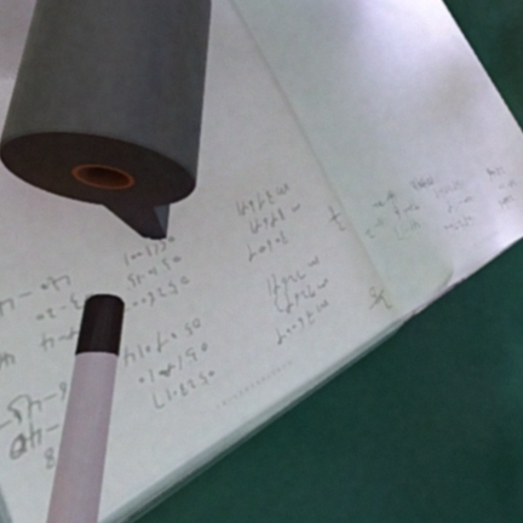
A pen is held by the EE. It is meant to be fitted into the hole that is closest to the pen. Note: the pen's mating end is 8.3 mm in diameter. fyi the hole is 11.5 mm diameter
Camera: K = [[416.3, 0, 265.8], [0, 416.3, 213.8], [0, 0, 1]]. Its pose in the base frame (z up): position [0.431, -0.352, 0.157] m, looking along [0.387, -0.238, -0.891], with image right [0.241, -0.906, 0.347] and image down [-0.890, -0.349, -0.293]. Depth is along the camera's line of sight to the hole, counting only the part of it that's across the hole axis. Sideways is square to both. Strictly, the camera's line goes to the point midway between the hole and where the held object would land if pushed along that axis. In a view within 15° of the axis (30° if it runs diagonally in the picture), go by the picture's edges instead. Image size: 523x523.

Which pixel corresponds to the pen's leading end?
(105, 299)
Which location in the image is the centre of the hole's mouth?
(103, 177)
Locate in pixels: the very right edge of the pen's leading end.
(125, 300)
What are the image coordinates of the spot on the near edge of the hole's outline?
(104, 167)
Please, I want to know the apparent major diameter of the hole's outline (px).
53
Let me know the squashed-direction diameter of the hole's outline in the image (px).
18
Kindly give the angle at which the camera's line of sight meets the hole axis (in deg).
68
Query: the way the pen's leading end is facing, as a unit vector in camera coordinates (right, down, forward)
[-0.05, -0.86, 0.51]
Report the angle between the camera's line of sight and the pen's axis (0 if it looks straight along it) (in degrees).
71
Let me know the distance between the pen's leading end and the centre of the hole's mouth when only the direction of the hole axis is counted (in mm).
27.9
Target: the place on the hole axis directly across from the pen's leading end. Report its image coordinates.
(84, 297)
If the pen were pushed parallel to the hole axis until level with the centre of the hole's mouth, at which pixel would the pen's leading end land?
(123, 179)
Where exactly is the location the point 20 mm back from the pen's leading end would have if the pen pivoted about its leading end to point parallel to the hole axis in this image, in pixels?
(90, 400)
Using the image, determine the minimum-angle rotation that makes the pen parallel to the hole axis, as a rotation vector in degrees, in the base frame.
[3, -12, 0]
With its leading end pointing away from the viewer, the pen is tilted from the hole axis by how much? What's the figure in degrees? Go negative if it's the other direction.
13
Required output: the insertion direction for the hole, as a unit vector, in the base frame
[0.97, 0.23, 0.00]
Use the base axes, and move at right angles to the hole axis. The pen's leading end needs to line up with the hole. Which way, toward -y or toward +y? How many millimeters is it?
4.2 mm +y
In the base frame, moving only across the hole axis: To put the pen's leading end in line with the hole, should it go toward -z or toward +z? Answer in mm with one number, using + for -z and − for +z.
0.5
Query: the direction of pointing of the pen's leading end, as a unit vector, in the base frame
[0.95, 0.23, -0.22]
